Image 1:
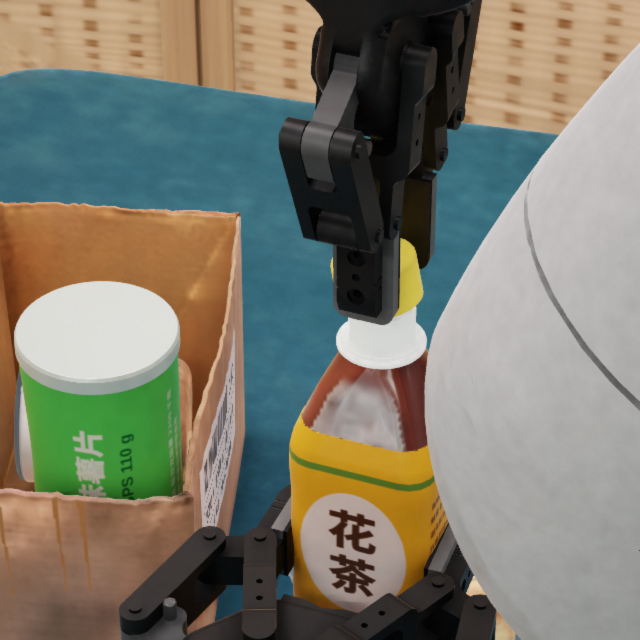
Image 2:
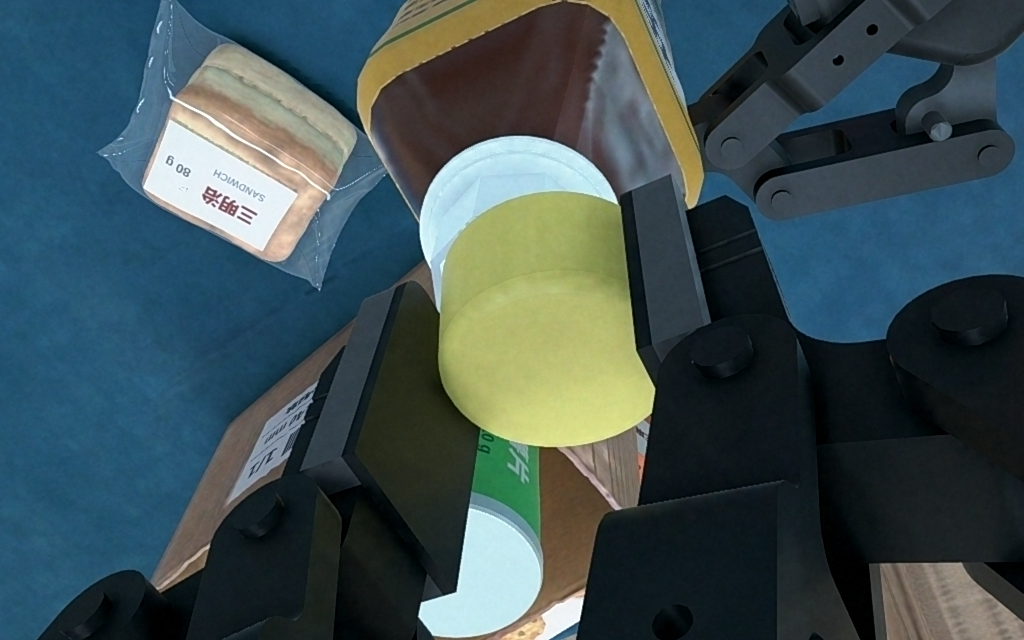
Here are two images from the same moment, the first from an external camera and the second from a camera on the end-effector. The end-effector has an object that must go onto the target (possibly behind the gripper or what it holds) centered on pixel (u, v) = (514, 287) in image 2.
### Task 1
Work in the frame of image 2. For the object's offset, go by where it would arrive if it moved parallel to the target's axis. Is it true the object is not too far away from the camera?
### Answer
Yes
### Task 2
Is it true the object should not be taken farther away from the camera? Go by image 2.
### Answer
No
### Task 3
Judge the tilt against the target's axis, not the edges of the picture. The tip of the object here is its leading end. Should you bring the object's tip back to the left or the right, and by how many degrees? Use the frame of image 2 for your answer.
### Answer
The right, 4°
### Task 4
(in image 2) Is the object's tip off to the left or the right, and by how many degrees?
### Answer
The left, 4°
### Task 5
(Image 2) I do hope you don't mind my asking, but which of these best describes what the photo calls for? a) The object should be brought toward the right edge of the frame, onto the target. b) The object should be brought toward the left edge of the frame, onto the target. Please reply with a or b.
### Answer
b
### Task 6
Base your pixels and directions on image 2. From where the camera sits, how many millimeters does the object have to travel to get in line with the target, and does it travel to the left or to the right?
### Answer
5.6 mm, to the left
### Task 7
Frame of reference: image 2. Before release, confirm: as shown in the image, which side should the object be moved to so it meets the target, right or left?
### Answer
Left
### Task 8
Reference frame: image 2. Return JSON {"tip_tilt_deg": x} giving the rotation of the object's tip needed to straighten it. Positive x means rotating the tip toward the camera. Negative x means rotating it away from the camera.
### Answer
{"tip_tilt_deg": -10}
